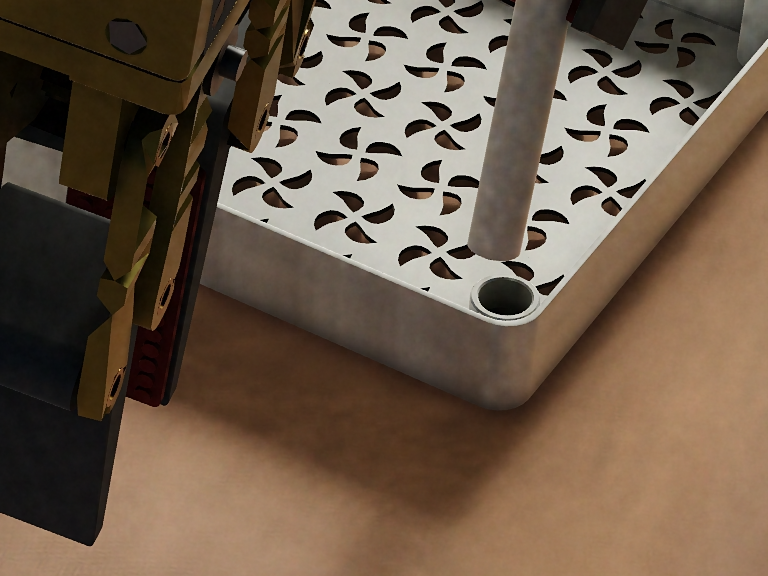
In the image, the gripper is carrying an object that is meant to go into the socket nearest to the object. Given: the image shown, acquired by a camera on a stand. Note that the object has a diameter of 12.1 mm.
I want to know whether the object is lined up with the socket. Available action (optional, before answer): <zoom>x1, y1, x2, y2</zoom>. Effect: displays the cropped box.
<zoom>370, 30, 670, 330</zoom>
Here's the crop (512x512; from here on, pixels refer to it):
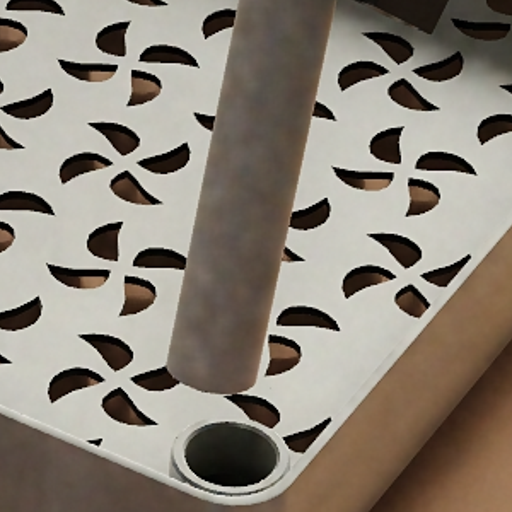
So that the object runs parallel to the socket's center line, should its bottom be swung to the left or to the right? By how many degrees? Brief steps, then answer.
Bottom at x=210, y=373
30 mm back along its center line: x=252, y=169
If it were straight, that would be at x=226, y=195
The difference has a component of 23.9 px to the right
At about 7.79 px/mm, that's 23.9 / 7.79 = 3.1 mm
Its top leans asin(3.1 / 30) = 6° that way, so its bottom points to the left
Final answer: Right, 6 deg
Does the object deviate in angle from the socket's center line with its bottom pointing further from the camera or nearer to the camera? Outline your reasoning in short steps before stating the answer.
If it were straight, the object would be seen about 49° from end-on
It's seen about 63° from end-on
Its top leans 63 - 49 = 14° further from the camera, so its bottom points nearer to the camera
Final answer: Nearer
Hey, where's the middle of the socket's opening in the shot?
x=230, y=454
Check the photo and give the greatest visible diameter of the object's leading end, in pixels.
92 px
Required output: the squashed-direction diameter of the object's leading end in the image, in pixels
41 px
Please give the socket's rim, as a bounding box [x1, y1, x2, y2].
[184, 423, 277, 485]
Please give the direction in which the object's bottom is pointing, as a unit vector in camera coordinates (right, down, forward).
[-0.16, 0.87, 0.47]
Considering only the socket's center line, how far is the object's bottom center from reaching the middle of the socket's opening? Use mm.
13.6 mm
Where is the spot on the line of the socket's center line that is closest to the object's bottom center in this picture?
x=237, y=377
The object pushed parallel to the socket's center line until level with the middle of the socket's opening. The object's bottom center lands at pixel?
x=204, y=450
